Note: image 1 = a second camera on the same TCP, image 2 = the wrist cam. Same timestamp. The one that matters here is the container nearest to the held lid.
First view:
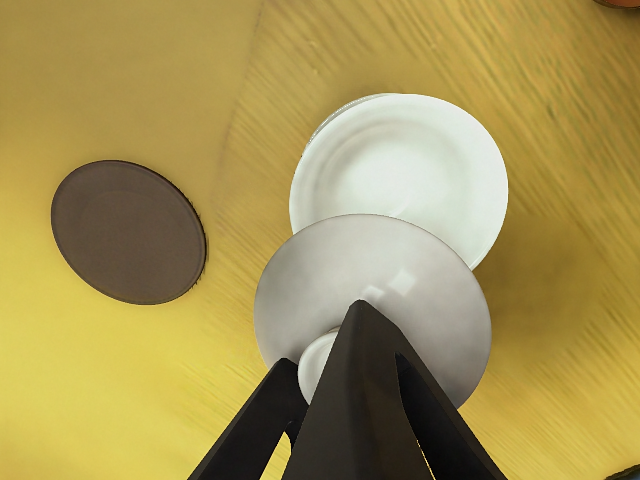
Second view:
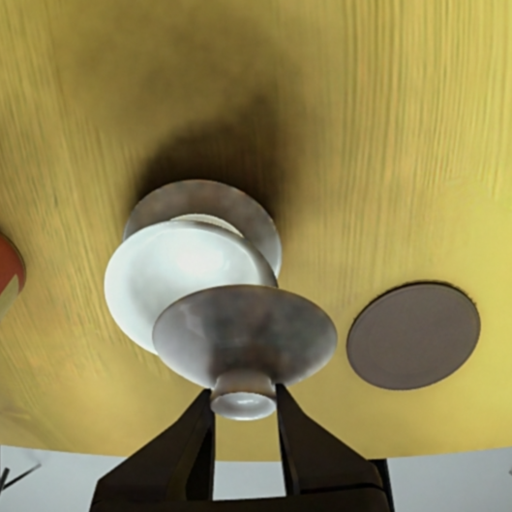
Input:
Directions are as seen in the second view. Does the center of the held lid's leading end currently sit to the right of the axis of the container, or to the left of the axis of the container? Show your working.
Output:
Leading end at (244, 342), container at (190, 299)
Gap along the axis ≈ 42.2 mm
Pushed straight in, it lands at (248, 283)
Its miss has a component of 55.1 px to the right
Scale that way ≈ 2.07 px/mm
Offset = 55.1 / 2.07 = 26.6 mm
=> right

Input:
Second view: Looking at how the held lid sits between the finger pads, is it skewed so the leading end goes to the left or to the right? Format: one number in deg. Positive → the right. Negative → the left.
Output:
+3

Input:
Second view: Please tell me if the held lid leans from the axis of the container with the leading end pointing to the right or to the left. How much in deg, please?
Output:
left, 4°

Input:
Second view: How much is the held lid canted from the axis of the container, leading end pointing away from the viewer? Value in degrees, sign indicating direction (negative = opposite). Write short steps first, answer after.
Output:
If it were straight, the held lid would be seen about 42° from end-on
It's seen about 57° from end-on
Its back end leans 57 - 42 = 15° away from the viewer, so its leading end points toward the viewer
=> -15

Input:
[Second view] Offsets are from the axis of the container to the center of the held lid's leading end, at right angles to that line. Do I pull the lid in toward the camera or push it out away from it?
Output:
Push it out away from the camera, 14.9 mm.

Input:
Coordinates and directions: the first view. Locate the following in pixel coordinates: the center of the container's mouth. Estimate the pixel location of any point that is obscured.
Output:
(395, 211)

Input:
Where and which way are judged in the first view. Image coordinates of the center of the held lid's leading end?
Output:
(362, 328)

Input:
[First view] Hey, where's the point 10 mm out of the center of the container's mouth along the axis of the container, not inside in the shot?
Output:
(399, 219)

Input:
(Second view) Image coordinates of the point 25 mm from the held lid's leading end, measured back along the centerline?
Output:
(243, 398)

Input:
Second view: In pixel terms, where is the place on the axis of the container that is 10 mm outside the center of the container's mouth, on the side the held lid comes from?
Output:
(187, 312)

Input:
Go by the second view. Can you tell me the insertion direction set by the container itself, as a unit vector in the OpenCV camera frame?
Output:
[0.08, -0.60, 0.80]

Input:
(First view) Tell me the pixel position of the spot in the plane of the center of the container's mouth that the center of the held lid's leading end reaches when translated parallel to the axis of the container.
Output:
(356, 269)

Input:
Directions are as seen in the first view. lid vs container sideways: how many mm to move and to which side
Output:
22.2 mm, right

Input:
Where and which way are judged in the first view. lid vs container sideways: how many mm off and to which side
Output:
22.2 mm, left
